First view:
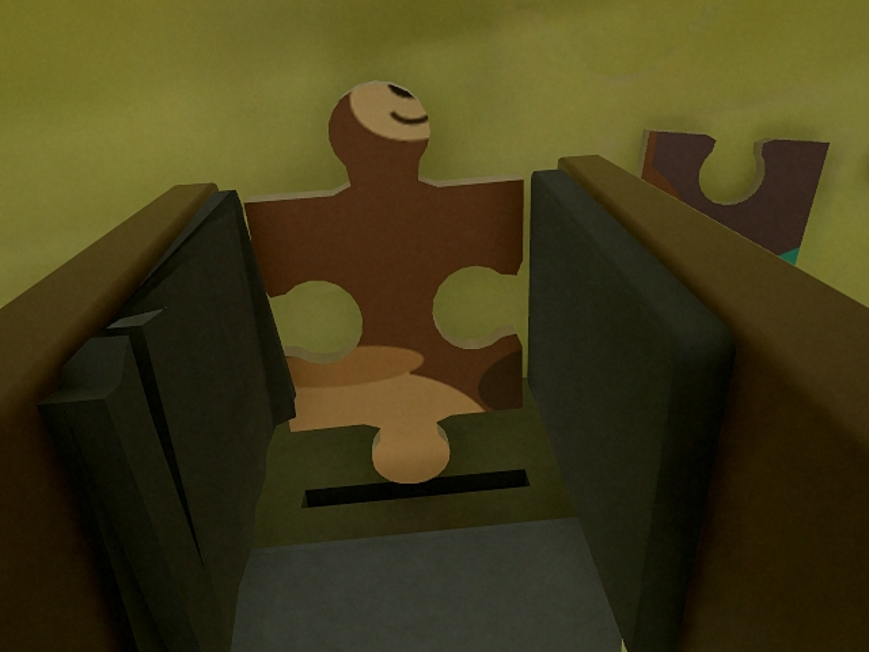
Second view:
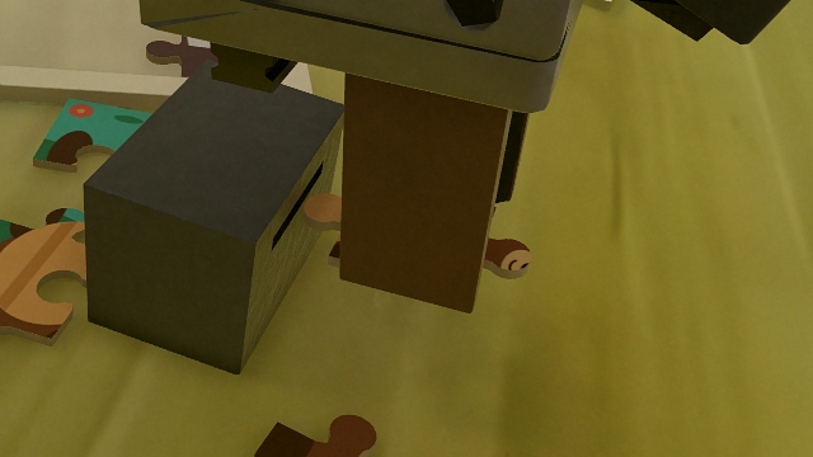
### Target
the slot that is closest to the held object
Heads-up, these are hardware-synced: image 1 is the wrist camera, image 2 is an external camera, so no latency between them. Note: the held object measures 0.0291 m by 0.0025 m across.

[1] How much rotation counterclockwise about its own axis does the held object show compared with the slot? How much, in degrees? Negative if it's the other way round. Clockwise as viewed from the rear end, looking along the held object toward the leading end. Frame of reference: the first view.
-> 1

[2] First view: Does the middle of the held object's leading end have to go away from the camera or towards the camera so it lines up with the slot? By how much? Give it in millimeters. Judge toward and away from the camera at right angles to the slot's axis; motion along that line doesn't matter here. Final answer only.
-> 0 mm

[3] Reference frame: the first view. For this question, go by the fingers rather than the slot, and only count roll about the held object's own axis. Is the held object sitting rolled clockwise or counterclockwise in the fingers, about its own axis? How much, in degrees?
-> Counterclockwise, 1°

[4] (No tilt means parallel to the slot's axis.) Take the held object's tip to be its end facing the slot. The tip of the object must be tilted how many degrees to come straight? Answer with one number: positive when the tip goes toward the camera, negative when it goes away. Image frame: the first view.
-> +6°
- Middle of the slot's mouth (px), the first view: (415, 488)
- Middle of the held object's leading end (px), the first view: (413, 477)
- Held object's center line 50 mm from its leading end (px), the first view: (374, 81)
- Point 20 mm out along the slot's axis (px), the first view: (402, 353)
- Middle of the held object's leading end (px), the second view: (305, 206)
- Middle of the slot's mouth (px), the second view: (298, 203)
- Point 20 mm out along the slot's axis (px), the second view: (385, 233)
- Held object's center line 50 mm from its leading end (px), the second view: (530, 264)
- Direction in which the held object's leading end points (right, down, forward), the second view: [-0.96, -0.24, 0.16]
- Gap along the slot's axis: 2 mm
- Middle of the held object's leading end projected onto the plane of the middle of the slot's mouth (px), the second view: (298, 204)
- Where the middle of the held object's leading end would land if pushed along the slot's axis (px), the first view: (414, 486)

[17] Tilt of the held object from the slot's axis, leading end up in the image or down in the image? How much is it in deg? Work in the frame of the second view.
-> Down, 4°

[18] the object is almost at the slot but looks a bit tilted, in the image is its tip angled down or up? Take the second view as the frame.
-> its tip is angled down.

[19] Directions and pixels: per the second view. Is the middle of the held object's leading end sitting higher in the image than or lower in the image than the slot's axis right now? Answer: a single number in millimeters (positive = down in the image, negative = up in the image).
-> 0
